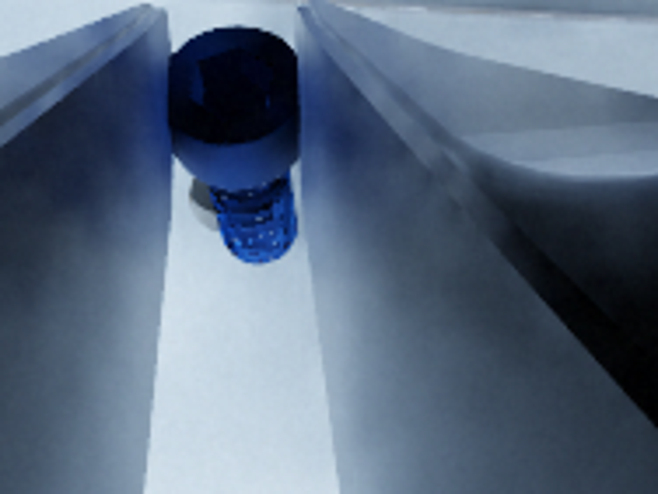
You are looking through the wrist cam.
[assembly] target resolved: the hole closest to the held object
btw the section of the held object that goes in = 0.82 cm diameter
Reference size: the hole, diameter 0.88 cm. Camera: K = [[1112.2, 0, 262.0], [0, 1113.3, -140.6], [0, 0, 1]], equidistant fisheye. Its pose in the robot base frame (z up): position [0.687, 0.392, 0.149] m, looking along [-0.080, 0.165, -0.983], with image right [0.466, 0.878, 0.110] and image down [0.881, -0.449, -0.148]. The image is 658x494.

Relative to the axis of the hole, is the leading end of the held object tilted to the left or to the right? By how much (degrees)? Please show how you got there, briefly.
Leading end at (259, 230)
20 mm back along its center line: (240, 132)
If it were straight, that would be at (283, 269)
The difference has a component of 37.3 px to the left
At about 11.02 px/mm, that's 37.3 / 11.02 = 3.4 mm
Its tail end leans asin(3.4 / 20) = 10° that way, so its leading end points to the right
So: 10° right
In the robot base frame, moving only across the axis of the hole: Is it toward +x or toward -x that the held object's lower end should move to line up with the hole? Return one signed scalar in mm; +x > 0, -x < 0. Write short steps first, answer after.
Move to the right ≈ -2.4 mm, along [0.47, 0.88, 0.00]
Move toward the bottom of the picture ≈ -2.4 mm, along [0.88, -0.47, 0.00]
x: -2.4 × 0.47 + -2.4 × 0.88 = -3.2 mm
So: -3.2
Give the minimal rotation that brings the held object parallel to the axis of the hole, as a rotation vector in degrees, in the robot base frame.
[8, 38, 0]
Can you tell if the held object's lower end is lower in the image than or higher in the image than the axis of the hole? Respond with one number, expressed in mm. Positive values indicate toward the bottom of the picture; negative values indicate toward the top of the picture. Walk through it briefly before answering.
Leading end at (259, 230), hole at (229, 195)
Gap along the axis ≈ 9.9 mm
Pushed straight in, it lands at (250, 214)
Its miss has a component of 20.0 px toward the bottom of the picture
Scale that way ≈ 8.46 px/mm
Offset = 20.0 / 8.46 = 2.4 mm
So: +2.4
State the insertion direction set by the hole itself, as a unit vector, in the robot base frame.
[0.00, 0.00, -1.00]
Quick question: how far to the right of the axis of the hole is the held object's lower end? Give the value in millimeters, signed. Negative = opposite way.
+2.4
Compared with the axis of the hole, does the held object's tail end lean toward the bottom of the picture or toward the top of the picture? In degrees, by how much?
37° up
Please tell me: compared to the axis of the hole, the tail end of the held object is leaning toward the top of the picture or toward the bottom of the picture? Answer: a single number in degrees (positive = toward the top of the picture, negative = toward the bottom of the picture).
+37
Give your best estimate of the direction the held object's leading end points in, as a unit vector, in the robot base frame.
[0.61, -0.13, -0.78]
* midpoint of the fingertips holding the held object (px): (226, 41)
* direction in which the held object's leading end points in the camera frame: [0.08, 0.72, 0.69]
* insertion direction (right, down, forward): [-0.11, 0.15, 0.98]
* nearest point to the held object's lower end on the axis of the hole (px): (236, 208)
